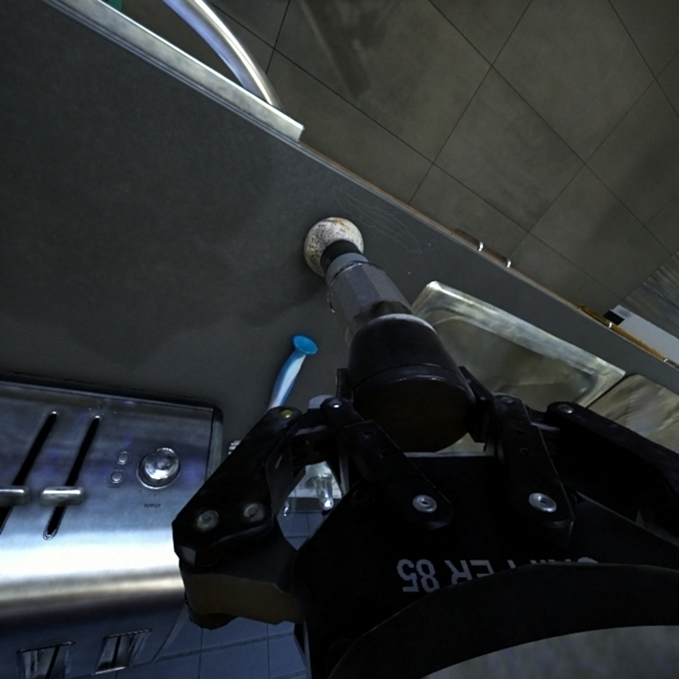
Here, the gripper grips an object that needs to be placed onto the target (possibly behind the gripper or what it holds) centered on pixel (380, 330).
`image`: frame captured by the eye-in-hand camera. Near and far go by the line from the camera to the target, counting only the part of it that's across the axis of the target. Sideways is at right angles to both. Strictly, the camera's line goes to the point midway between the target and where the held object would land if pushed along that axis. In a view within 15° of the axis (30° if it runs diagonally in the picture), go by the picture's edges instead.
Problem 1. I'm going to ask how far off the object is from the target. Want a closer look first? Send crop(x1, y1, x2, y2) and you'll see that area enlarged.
crop(310, 230, 550, 470)
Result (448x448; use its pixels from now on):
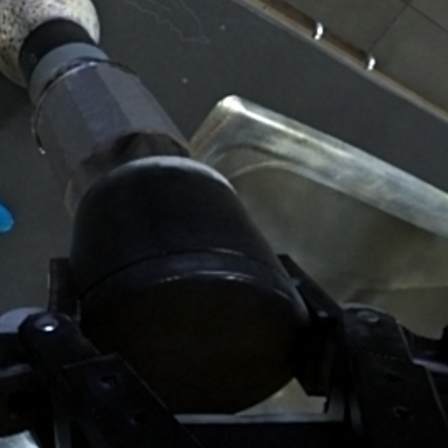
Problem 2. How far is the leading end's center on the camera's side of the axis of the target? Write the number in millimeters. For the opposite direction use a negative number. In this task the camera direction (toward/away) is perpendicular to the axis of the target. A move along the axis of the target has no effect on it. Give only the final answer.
9.0
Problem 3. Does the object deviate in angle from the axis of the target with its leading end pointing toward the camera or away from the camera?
Away
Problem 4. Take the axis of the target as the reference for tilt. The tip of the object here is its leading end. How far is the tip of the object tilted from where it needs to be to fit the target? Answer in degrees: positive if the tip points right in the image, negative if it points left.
+11.5°
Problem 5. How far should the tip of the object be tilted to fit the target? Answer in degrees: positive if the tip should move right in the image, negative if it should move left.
-11.5°
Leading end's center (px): (154, 222)
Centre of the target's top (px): (131, 187)
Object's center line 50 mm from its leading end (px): (183, 357)
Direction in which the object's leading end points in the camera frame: [0.00, -0.63, 0.78]
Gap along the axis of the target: 28.5 mm
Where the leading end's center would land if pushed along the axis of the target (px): (125, 169)
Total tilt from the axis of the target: 13.1 degrees
